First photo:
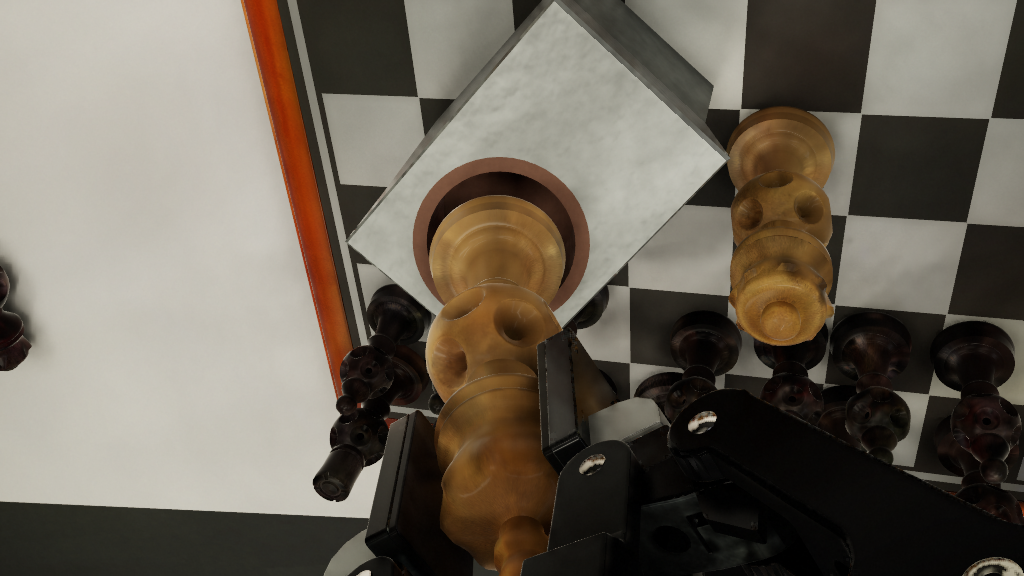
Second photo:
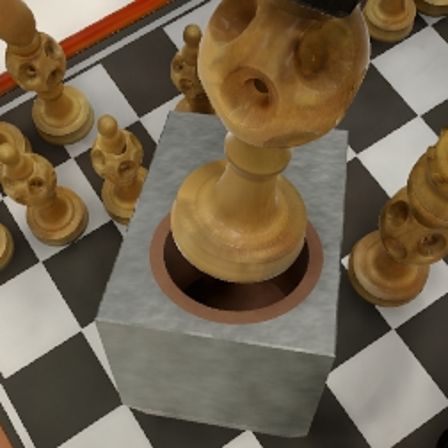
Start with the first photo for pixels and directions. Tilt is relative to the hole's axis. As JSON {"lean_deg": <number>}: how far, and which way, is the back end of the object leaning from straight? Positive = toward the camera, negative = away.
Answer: {"lean_deg": -6}
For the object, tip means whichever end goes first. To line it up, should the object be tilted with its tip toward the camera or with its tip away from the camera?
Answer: Tilt it 6° with its tip away from the camera.
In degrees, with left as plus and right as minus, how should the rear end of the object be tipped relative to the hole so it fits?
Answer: +6°
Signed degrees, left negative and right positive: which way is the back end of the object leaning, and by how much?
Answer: +6°
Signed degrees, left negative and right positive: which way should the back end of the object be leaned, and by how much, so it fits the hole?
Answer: -6°
